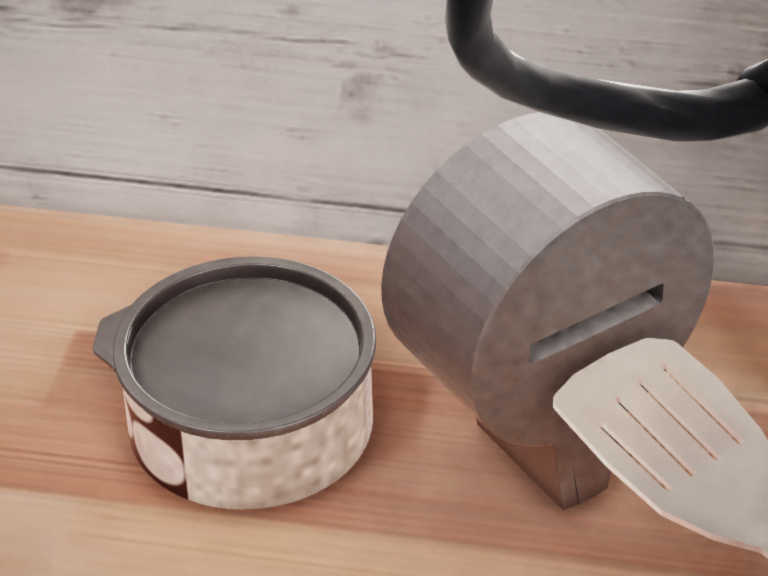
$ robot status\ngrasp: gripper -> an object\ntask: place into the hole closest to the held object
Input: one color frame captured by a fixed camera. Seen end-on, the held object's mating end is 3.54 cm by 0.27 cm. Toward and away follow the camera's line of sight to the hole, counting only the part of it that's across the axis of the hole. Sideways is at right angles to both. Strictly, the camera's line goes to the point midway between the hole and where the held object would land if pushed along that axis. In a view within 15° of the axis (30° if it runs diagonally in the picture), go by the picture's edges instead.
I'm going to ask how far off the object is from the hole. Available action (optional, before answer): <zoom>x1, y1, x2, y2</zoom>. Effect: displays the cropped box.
<zoom>398, 206, 768, 576</zoom>
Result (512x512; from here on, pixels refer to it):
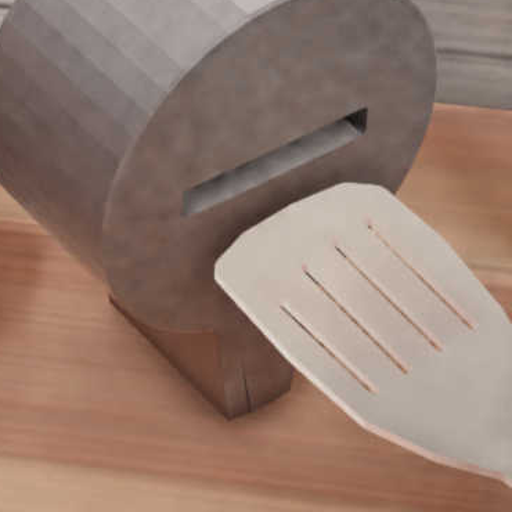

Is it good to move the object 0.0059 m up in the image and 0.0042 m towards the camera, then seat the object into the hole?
No. Tilt the object's tail end 3° towards the camera, pivoting on its leading end. Roll it 6° clockwise, as seen from its tail end. Then make that move, and guide it straight in.

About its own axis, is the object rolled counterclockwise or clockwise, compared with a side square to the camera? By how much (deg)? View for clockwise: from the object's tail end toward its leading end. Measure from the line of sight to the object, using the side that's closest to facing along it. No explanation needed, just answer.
clockwise, 28°

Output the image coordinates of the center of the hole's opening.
(275, 162)

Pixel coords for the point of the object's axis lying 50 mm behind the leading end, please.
(469, 399)

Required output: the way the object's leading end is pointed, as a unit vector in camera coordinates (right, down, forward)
[-0.55, -0.58, 0.60]

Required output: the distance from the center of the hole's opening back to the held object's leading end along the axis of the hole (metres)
0.0049 m

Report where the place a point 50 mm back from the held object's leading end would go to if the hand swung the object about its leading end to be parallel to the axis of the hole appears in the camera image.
(470, 388)
